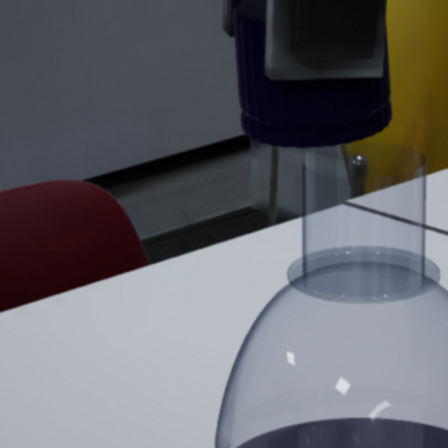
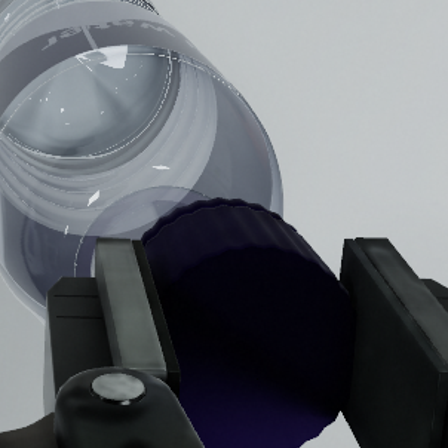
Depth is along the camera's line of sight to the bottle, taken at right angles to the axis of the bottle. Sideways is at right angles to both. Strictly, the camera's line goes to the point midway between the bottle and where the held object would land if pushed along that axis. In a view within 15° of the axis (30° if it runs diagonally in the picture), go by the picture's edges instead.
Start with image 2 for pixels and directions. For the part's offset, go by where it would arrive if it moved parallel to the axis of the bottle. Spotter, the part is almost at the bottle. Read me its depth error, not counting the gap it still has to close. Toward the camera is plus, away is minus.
+7 mm
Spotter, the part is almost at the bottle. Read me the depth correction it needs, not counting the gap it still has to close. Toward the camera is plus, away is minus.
-7 mm
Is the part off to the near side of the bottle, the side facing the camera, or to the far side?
near
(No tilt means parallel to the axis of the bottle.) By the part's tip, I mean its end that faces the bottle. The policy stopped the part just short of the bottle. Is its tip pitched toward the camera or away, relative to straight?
Its tip is pitched away from the camera.
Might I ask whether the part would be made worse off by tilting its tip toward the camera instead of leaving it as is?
No
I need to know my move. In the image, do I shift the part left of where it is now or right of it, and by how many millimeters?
Left of it, 7 mm
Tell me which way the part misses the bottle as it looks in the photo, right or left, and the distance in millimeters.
Right, 7 millimeters
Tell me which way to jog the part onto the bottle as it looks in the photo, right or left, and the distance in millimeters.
Left, 7 millimeters
